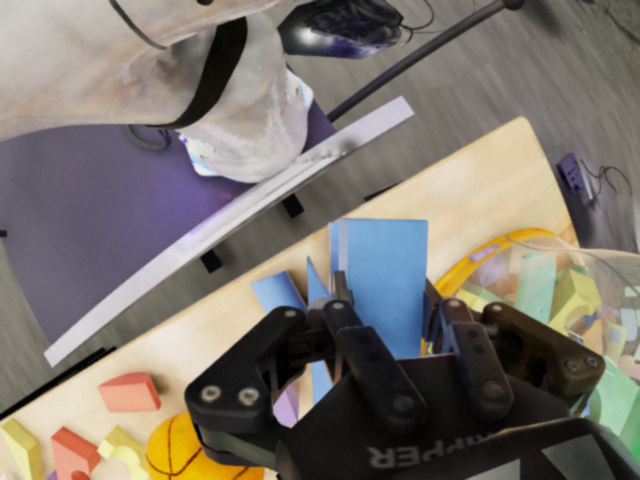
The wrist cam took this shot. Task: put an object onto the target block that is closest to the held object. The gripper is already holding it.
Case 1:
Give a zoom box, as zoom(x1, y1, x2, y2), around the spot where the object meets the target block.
zoom(260, 160, 460, 360)
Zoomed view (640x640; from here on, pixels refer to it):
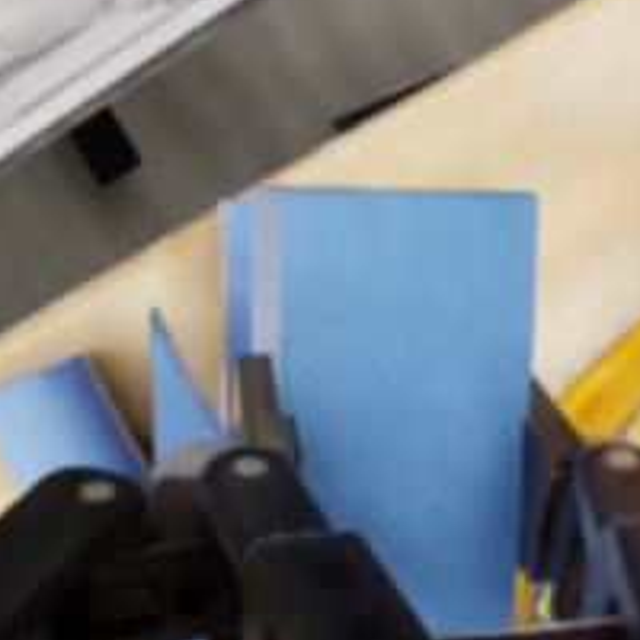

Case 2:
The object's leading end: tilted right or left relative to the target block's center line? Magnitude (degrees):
Right, 2 degrees

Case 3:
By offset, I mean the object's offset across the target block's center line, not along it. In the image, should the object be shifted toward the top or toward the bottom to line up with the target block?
Toward the bottom

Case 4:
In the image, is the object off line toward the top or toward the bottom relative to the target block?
Toward the top
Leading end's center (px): [337, 363]
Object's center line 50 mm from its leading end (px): [378, 416]
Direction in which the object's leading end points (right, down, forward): [0.00, -0.07, 1.00]
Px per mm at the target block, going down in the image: 3.5

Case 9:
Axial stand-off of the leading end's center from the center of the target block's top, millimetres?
Can't tell exactly from nearly end-on: roughly 59 to 88 mm. A side view would settle it.
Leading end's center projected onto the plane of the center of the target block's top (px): [293, 322]
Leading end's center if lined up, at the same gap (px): [335, 377]
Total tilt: 2 degrees
